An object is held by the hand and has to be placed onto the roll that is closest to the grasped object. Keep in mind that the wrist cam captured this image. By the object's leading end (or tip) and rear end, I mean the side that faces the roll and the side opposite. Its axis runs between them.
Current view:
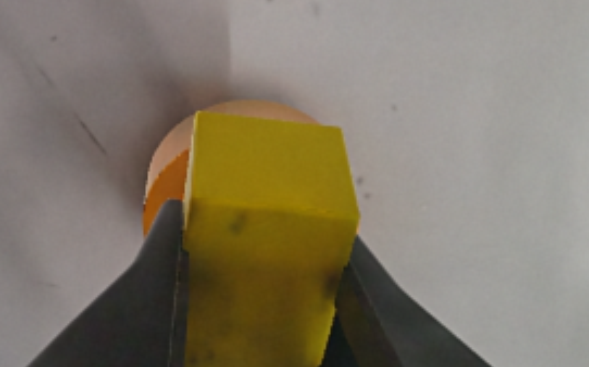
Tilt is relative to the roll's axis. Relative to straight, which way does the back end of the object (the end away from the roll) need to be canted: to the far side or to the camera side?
Camera side
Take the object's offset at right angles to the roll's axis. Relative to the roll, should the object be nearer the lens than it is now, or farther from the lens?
Farther
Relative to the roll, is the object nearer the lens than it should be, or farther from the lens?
Nearer
